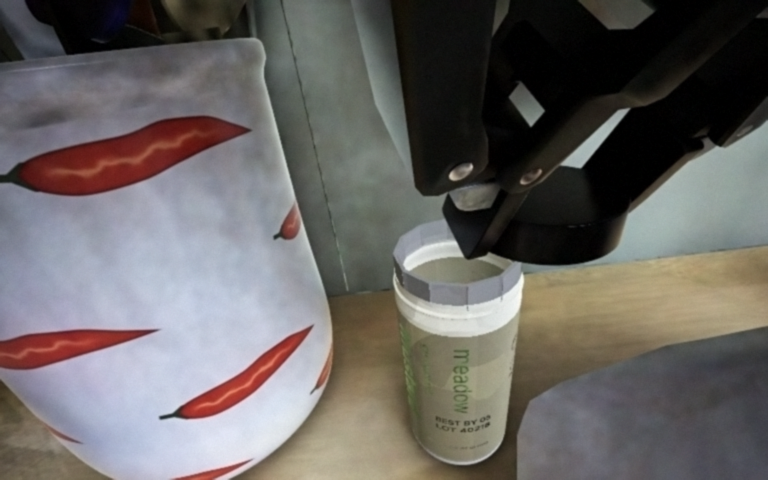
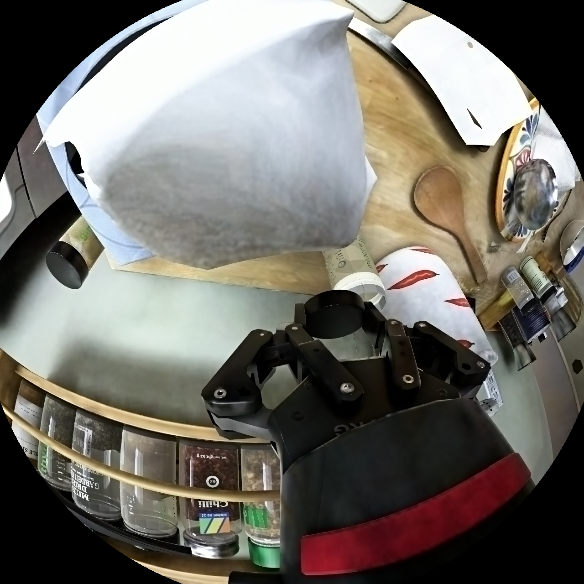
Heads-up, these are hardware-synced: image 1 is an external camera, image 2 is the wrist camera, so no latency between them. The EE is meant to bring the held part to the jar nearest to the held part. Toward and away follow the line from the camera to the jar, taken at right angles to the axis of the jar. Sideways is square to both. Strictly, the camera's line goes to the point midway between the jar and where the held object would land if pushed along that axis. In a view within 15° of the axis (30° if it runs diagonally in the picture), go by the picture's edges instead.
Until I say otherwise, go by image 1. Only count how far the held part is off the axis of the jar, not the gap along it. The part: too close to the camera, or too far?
Too far
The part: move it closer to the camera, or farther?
Closer
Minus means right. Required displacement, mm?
26.9 mm
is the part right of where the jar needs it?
yes
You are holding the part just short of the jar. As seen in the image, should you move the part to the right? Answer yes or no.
No
